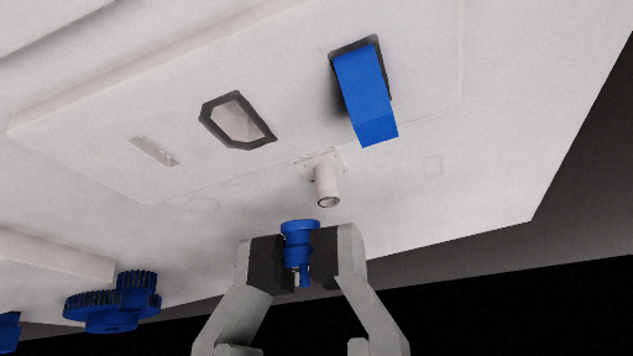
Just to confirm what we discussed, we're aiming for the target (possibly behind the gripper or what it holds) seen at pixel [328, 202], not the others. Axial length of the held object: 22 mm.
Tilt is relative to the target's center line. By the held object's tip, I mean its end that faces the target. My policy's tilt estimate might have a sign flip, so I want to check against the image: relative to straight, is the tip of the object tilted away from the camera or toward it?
The tip is tilted toward the camera.
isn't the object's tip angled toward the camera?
yes
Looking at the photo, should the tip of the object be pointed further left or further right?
It should be pointed further left.
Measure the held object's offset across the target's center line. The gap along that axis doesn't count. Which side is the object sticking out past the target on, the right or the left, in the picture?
left
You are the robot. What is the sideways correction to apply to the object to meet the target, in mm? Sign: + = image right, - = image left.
+11.5 mm
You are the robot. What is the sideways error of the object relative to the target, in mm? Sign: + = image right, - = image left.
-11.5 mm
